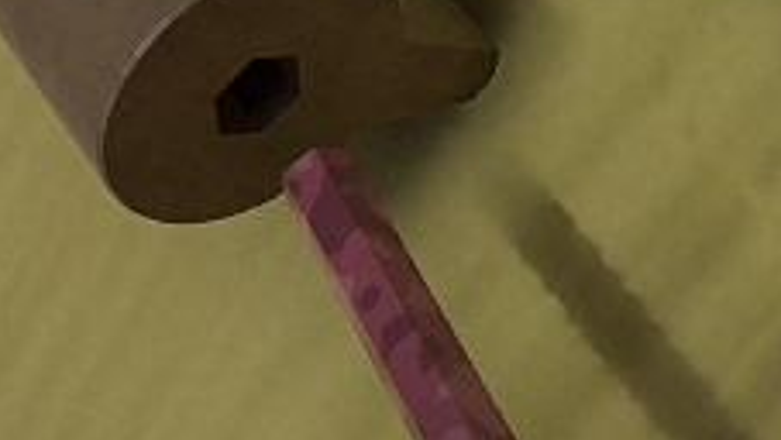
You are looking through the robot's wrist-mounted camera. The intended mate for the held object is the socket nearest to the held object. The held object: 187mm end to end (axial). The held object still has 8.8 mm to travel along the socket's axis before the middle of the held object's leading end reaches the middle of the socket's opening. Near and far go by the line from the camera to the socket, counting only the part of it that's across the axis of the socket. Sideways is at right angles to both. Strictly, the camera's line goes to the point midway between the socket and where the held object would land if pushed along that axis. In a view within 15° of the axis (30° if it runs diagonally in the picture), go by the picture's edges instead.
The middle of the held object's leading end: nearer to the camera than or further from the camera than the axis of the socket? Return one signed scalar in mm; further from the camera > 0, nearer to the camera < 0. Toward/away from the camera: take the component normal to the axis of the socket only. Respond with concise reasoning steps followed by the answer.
Leading end at x=317, y=175, socket at x=258, y=96
Gap along the axis ≈ 8.8 mm
Pushed straight in, it lands at x=265, y=110
Its miss has a component of 16.1 px further from the camera
Scale that way ≈ 6.68 px/mm
Offset = 16.1 / 6.68 = 2.4 mm
Final answer: 2.4

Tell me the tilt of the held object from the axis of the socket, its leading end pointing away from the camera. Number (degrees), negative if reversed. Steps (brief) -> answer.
If it were straight, the held object would be seen about 57° from end-on
It's seen about 50° from end-on
Its tail end leans 57 - 50 = 7° nearer to the camera, so its leading end points further from the camera
Final answer: 7

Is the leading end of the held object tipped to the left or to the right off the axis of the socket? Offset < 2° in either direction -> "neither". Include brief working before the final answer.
Leading end at x=317, y=175
20 mm back along its center line: x=410, y=343
If it were straight, that would be at x=446, y=338
The difference has a component of 31.0 px to the left
At about 12.47 px/mm, that's 31.0 / 12.47 = 2.5 mm
Its tail end leans asin(2.5 / 20) = 7° that way, so its leading end points to the right
Final answer: right
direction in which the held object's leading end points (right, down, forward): [-0.37, -0.71, 0.59]
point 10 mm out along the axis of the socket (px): x=317, y=170
